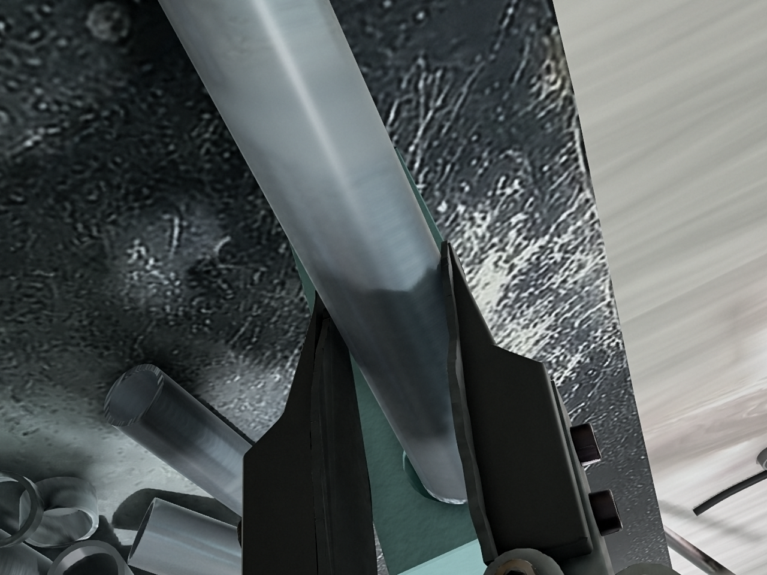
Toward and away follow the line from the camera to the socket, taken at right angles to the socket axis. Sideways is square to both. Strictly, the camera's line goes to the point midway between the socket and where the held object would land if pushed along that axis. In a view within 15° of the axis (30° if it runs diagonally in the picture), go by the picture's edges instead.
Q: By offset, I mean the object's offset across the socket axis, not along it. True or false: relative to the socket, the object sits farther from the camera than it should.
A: False
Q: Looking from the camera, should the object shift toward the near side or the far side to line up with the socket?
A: Far side
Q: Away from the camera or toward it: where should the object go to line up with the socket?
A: Away from it
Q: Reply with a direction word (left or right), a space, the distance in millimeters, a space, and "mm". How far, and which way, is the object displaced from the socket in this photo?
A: right 2 mm
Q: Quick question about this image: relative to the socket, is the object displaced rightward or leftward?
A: It's displaced rightward.
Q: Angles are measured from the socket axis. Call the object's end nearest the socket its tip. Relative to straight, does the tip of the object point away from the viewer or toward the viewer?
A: toward
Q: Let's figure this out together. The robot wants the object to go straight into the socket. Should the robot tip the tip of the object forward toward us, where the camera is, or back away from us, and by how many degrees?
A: Back away from us, 15 degrees.
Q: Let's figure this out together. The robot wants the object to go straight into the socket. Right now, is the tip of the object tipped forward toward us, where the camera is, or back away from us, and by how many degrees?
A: Forward toward us, 15 degrees.
